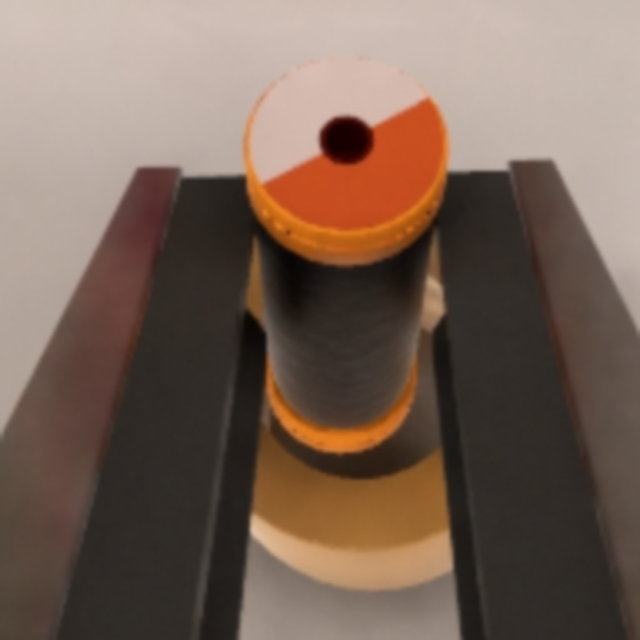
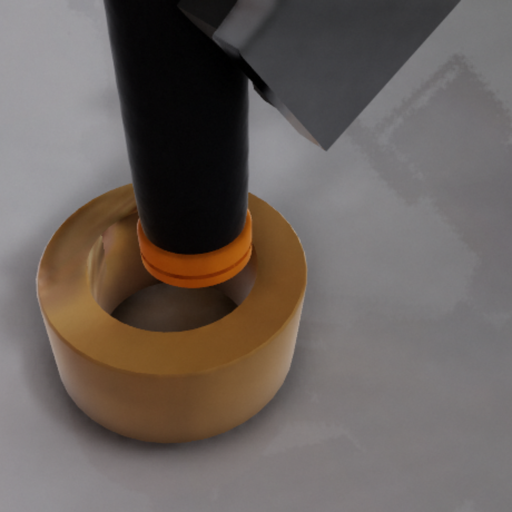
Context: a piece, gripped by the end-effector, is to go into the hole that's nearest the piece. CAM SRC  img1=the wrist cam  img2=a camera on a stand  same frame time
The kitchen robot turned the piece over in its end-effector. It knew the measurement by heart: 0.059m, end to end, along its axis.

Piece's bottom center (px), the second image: [196, 251]
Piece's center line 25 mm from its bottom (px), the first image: [343, 297]
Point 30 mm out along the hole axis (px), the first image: [337, 262]
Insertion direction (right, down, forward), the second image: [0.02, 0.62, 0.78]
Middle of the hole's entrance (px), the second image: [172, 264]
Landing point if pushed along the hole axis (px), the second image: [196, 263]

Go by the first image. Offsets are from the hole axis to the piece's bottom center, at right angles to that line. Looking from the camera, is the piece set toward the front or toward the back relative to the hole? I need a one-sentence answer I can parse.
It is set toward the front.

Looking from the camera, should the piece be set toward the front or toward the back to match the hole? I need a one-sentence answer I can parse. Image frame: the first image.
It should be set toward the back.
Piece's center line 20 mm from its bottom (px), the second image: [187, 142]

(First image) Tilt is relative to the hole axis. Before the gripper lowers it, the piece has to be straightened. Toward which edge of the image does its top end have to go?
Left
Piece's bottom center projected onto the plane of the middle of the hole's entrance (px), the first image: [343, 388]
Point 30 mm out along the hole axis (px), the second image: [167, 102]
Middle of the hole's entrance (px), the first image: [359, 361]
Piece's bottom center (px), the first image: [341, 380]

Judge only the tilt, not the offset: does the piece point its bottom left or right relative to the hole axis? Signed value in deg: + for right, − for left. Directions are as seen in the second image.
4

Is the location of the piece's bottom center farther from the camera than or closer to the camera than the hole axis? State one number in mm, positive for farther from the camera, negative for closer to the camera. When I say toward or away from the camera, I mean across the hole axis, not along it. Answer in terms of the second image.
0.2
